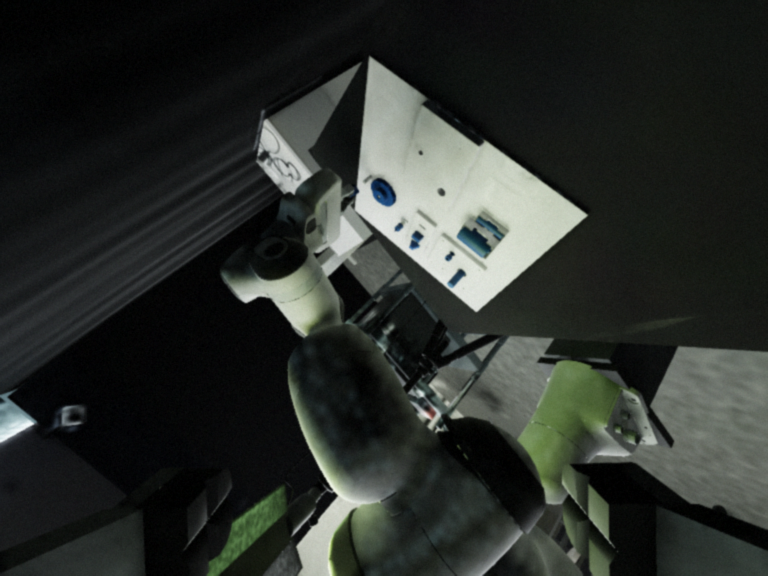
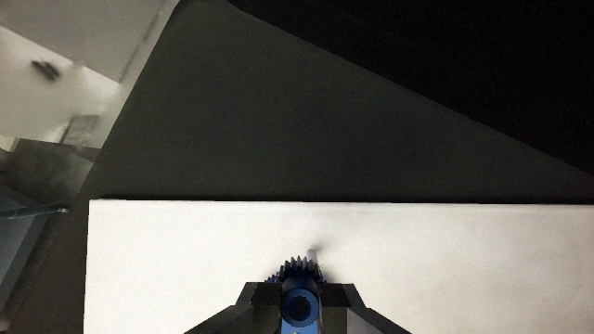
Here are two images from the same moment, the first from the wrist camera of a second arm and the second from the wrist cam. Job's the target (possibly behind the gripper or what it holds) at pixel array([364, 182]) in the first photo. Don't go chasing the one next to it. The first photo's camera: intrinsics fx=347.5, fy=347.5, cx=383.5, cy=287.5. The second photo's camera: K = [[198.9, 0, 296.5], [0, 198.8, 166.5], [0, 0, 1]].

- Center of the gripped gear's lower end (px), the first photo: (355, 188)
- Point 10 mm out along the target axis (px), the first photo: (360, 184)
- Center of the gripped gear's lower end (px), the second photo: (299, 278)
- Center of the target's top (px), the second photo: (313, 269)
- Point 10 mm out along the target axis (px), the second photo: (315, 278)
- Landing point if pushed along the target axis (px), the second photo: (299, 260)
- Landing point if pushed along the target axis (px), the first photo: (361, 183)
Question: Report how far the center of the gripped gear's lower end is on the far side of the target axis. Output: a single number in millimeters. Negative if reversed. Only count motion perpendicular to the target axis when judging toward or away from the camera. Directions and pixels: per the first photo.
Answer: 10
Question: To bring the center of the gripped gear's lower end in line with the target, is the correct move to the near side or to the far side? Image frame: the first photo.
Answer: Near side
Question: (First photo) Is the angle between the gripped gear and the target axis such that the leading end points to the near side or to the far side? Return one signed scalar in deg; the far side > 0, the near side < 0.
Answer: 0
